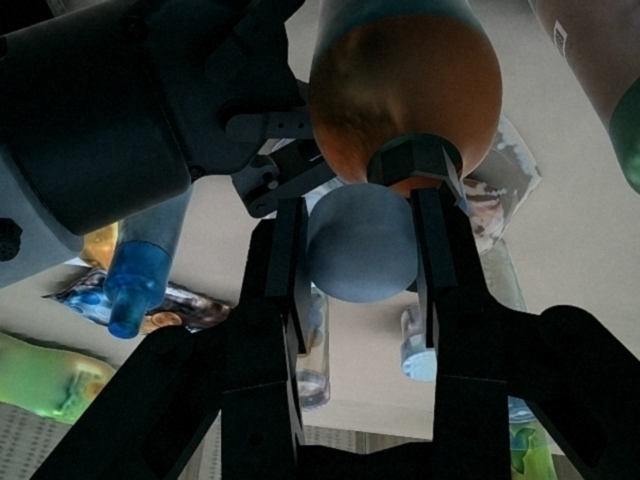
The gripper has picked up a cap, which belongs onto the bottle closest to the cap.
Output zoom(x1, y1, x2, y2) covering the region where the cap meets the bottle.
zoom(220, 50, 520, 350)
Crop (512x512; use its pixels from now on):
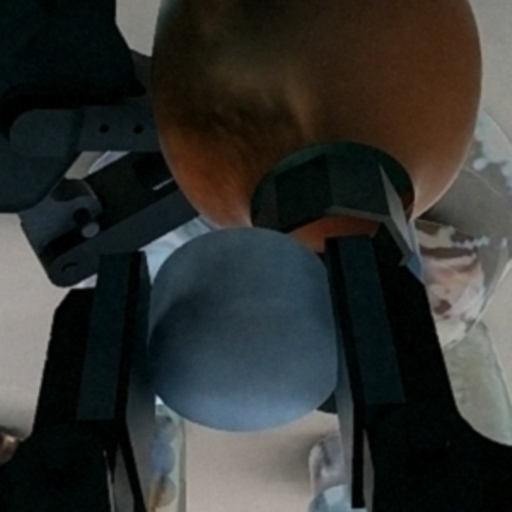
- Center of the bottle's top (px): (337, 263)
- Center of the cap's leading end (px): (241, 295)
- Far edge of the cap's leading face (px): (251, 358)
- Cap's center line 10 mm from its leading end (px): (242, 338)
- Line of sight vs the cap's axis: 42°
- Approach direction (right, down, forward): [0.01, -0.73, 0.69]
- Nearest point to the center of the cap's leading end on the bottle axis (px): (339, 278)
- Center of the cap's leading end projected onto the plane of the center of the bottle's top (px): (240, 280)

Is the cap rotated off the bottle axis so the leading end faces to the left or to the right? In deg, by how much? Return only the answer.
1° right

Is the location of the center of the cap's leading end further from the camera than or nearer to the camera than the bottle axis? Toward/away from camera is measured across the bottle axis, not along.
Further

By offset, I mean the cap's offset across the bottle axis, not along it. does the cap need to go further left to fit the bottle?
no

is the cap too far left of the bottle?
yes

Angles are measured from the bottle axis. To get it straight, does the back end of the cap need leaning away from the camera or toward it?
Away from the camera

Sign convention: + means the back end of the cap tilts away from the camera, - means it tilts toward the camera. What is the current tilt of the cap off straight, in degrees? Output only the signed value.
-3
